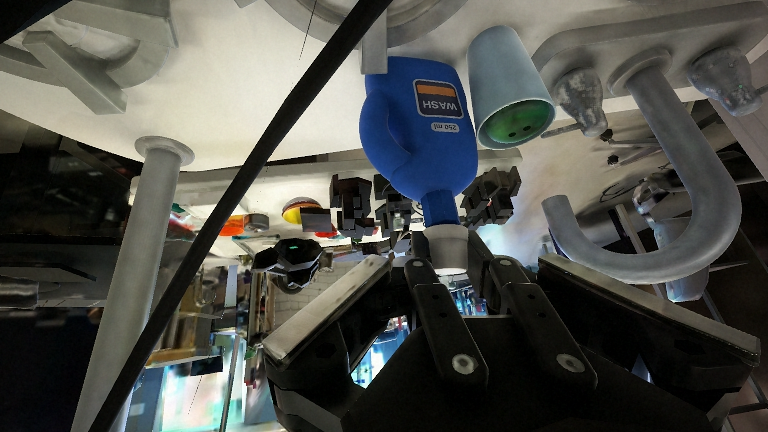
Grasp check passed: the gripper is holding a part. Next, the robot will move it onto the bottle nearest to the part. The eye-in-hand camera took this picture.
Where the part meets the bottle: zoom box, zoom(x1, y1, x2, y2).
zoom(400, 200, 500, 300)
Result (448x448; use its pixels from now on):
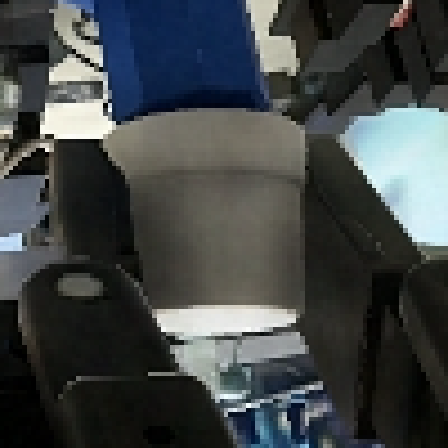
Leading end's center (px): (200, 139)
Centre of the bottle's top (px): (193, 116)
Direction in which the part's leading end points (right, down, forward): [0.01, -0.94, 0.35]
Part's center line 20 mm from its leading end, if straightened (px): (232, 293)
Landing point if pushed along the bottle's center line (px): (195, 114)
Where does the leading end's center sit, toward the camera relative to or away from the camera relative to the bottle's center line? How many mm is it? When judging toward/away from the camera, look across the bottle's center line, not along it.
Toward, 0.5 mm
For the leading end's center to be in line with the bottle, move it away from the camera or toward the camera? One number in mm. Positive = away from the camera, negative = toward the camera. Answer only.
0.5
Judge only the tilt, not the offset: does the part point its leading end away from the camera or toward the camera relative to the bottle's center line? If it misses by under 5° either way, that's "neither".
neither
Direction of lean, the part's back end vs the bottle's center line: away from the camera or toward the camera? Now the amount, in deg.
Away, 1°
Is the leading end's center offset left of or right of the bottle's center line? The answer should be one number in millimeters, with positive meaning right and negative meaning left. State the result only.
0.4
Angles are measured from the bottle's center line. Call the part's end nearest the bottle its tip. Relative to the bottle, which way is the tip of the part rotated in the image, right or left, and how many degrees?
Right, 7 degrees
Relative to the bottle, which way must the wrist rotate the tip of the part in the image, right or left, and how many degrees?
Left, 7 degrees
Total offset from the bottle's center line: 0.7 mm
